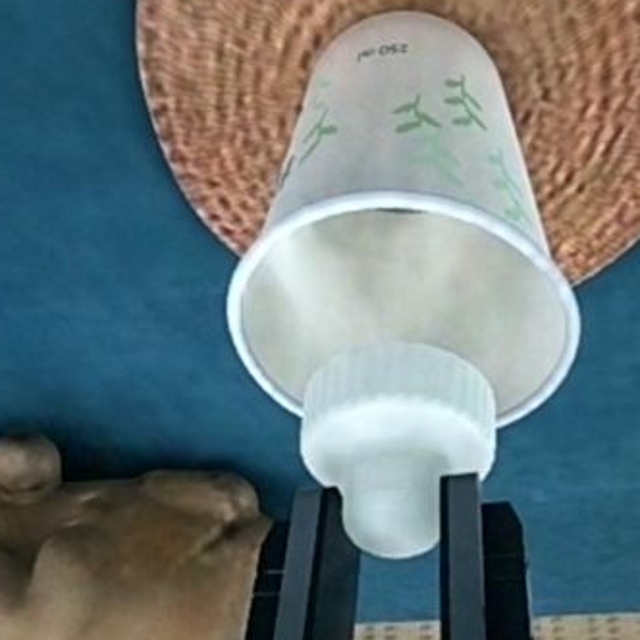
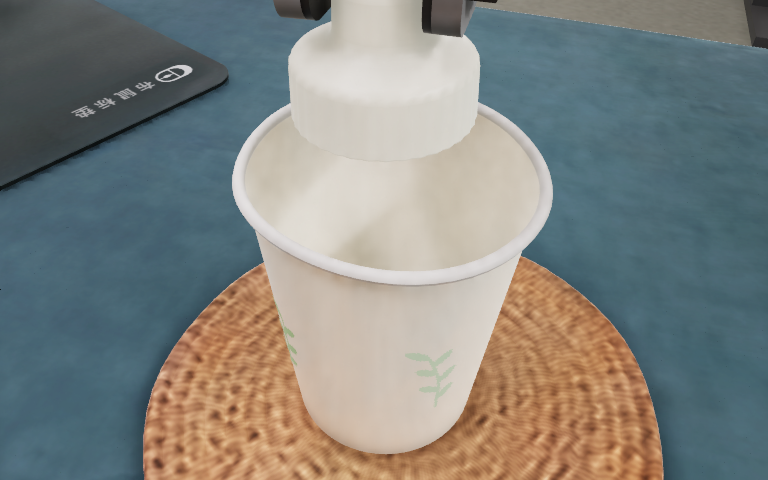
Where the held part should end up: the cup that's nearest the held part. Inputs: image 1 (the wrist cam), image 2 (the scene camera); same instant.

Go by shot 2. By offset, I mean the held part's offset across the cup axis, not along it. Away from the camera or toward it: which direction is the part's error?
Toward the camera.
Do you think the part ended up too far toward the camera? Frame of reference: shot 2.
Yes
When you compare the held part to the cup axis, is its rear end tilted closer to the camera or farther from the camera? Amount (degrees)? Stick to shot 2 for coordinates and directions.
1° farther
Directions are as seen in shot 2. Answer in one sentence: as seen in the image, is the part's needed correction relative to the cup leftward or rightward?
Its needed correction is rightward.
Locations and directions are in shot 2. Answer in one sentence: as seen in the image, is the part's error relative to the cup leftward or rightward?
Its error is leftward.
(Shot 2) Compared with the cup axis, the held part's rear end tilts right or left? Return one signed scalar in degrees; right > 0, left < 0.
-1
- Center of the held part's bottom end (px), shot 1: [399, 406]
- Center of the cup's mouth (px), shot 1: [407, 344]
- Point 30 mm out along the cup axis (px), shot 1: [406, 462]
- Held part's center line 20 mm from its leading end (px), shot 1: [396, 489]
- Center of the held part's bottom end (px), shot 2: [384, 110]
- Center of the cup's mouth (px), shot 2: [395, 161]
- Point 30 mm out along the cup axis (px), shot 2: [398, 36]
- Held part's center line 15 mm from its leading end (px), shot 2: [384, 42]
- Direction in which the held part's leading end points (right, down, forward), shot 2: [0.00, 0.75, 0.66]
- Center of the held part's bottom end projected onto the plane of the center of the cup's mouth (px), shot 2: [383, 166]
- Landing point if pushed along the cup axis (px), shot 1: [400, 353]
